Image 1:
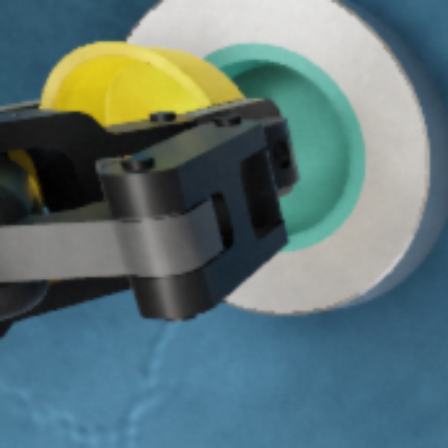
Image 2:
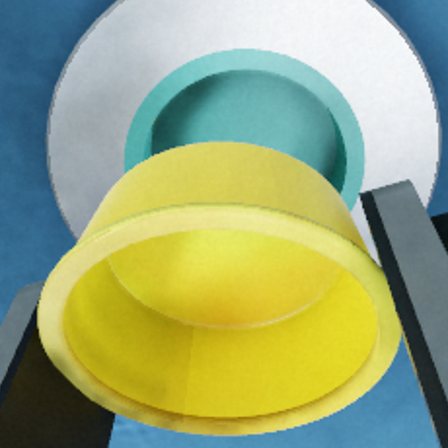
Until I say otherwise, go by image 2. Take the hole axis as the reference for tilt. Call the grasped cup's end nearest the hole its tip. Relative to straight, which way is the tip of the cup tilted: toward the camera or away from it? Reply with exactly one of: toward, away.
toward

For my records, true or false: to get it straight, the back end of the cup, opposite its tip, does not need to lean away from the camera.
True

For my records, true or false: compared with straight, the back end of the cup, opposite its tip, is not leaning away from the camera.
False

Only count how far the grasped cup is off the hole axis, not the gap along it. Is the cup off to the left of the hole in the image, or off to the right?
It's off to the left.

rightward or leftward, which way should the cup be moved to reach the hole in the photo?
rightward

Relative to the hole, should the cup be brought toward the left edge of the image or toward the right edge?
It should be brought toward the right edge.
